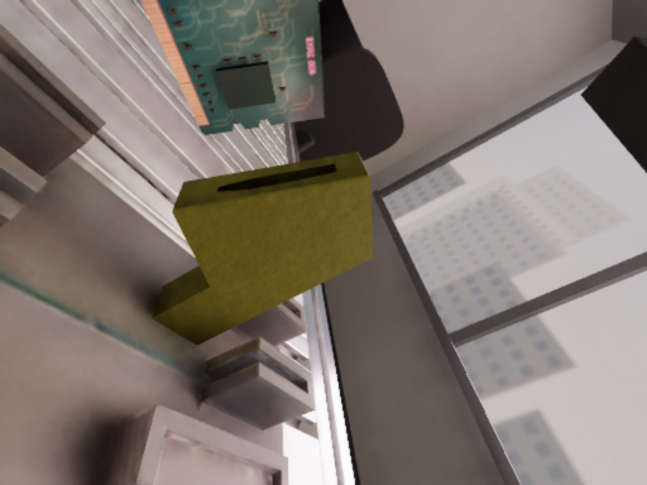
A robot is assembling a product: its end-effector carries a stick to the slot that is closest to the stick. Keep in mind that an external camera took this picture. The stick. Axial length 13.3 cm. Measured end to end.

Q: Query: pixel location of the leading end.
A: (264, 124)

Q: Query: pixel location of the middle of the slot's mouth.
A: (277, 178)

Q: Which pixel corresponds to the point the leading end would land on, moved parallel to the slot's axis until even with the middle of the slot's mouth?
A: (277, 177)

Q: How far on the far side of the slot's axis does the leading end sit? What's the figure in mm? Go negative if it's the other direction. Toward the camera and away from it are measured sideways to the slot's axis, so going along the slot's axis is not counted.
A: 0.7

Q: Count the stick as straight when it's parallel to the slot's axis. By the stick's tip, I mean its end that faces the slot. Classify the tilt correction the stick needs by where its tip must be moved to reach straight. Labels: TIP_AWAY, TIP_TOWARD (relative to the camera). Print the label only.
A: TIP_TOWARD

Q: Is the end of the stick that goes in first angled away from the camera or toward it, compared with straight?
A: away
